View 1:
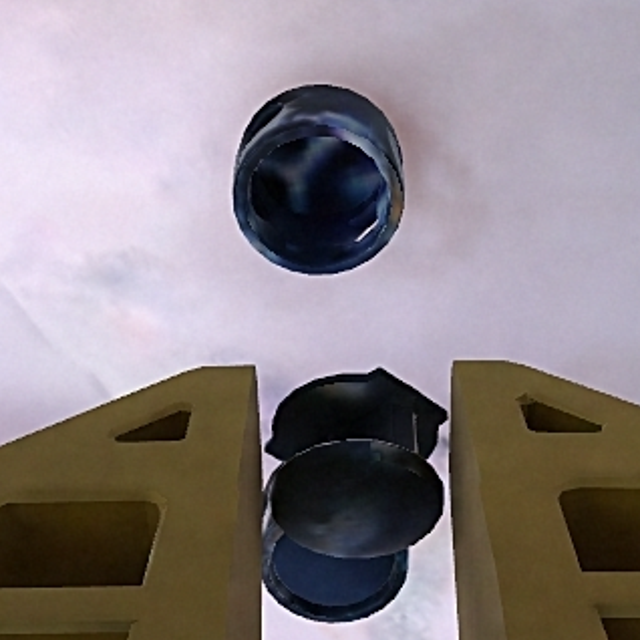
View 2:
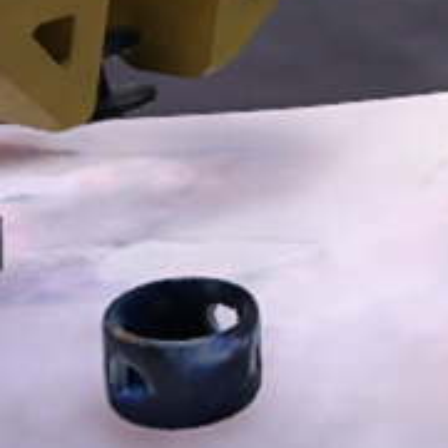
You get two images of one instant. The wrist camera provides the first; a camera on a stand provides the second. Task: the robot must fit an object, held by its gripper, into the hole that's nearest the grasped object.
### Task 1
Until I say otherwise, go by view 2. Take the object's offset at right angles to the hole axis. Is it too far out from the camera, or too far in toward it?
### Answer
Too far out from the camera, 4 mm.

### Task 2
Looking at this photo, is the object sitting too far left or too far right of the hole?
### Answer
It's sitting too far left.

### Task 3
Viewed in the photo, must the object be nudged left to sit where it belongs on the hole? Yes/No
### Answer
No

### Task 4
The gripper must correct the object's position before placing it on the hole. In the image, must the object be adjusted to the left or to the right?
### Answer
To the right

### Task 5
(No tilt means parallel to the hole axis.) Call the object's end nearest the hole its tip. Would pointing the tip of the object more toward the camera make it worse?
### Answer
Yes

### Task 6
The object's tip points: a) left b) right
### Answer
b

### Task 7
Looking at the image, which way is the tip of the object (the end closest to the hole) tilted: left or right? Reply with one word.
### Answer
right
